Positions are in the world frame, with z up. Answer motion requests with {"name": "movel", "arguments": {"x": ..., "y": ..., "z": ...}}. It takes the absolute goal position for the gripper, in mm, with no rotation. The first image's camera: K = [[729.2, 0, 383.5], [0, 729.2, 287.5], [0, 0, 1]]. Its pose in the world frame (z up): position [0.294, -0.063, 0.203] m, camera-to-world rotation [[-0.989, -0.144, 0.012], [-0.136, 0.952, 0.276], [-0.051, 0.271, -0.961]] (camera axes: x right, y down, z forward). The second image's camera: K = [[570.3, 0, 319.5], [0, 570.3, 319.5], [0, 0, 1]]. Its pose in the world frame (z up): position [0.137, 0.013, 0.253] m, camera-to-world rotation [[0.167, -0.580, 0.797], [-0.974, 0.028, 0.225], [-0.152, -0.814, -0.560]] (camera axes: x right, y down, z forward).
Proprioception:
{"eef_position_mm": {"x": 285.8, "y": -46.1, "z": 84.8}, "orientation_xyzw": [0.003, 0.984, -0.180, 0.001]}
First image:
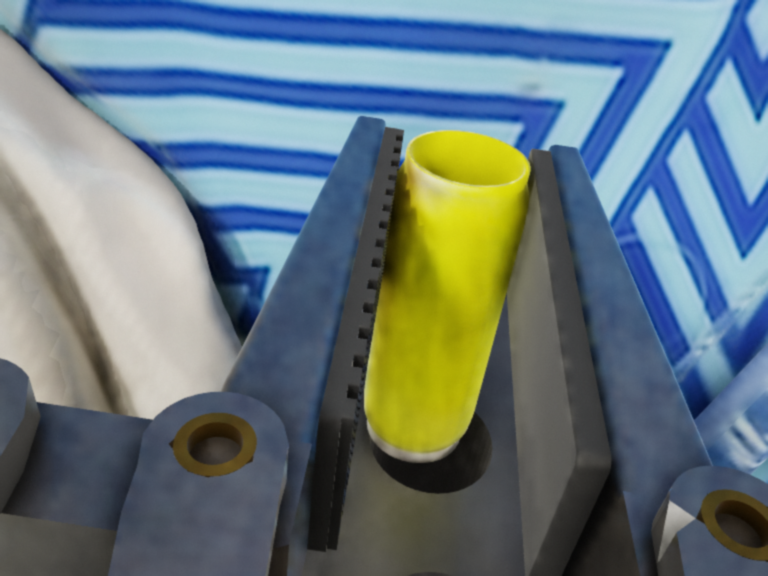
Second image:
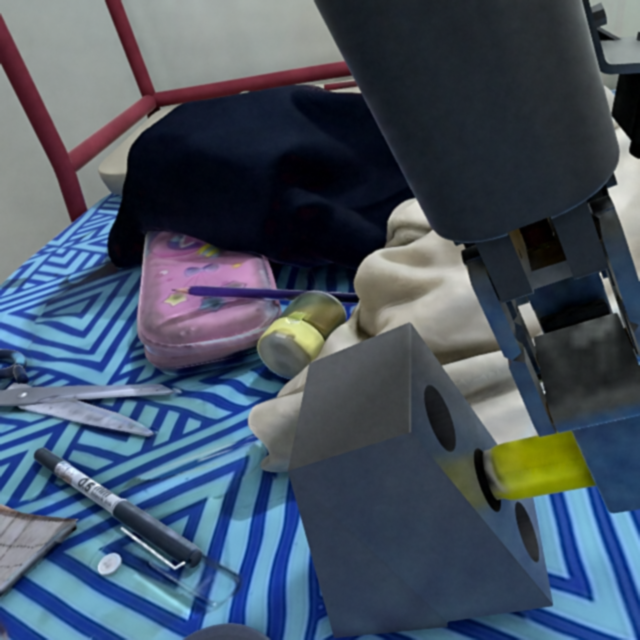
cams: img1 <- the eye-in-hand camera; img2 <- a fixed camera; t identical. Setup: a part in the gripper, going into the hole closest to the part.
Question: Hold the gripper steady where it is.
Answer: {"name": "movel", "arguments": {"x": 285.8, "y": -46.1, "z": 84.8}}
